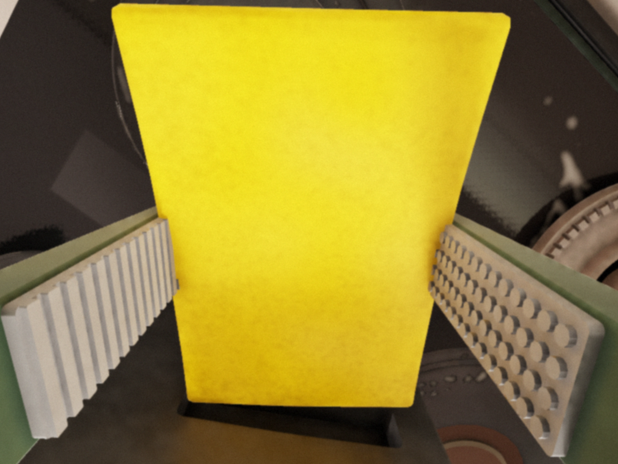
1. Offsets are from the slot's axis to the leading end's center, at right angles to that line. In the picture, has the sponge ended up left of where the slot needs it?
No

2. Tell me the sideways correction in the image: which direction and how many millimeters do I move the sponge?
Left, 1.2 mm

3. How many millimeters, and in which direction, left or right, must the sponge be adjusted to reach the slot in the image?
1.2 mm, left

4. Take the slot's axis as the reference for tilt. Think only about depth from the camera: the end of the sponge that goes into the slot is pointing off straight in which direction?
Away from the camera

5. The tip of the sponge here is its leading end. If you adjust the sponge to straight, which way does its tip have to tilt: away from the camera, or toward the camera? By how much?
Toward the camera, 13 degrees

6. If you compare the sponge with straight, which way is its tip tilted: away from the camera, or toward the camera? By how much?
Away from the camera, 13 degrees

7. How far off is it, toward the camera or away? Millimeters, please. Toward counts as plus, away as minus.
-2.9 mm

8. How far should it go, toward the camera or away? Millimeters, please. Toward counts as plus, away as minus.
+2.9 mm

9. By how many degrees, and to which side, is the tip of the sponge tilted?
7° to the right

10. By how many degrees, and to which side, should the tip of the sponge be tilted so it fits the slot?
7° to the left

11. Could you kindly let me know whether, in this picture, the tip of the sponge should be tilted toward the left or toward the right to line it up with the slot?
The tip should be tilted toward the left.
